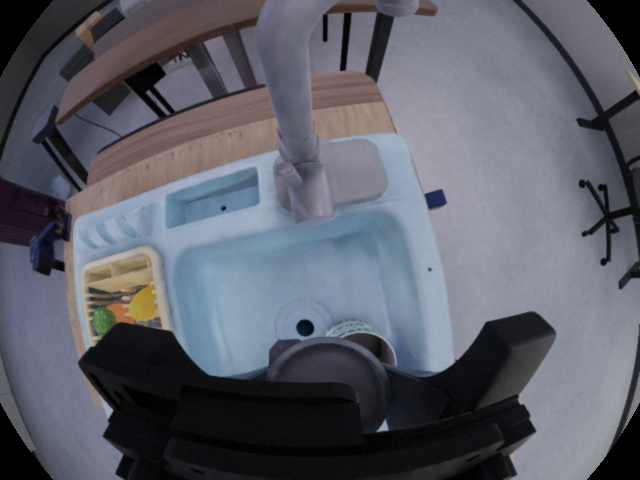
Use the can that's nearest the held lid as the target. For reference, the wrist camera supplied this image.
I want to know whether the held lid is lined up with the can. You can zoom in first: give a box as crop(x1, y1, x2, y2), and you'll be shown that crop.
crop(220, 220, 480, 480)
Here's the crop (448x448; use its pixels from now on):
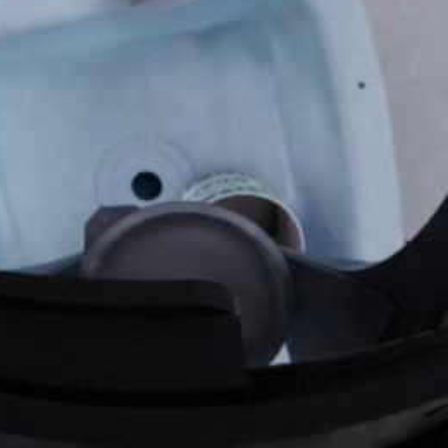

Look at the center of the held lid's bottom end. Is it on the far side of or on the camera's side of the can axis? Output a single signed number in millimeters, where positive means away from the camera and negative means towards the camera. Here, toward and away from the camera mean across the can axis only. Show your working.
Leading end at (183, 300), can at (239, 254)
Gap along the axis ≈ 65.4 mm
Pushed straight in, it lands at (181, 234)
Its miss has a component of 31.7 px towards the camera
Scale that way ≈ 1.96 px/mm
Offset = 31.7 / 1.96 = 16.2 mm
Final answer: -16.2

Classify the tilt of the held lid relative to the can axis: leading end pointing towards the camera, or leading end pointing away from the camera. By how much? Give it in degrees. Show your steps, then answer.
If it were straight, the held lid would be seen about 28° from end-on
It's seen about 15° from end-on
Its back end leans 28 - 15 = 13° towards the camera, so its leading end points away from the camera
Final answer: 13° away

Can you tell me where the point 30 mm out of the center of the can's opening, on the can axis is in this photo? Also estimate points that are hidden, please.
(250, 280)

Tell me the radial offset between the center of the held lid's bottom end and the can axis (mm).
28.9
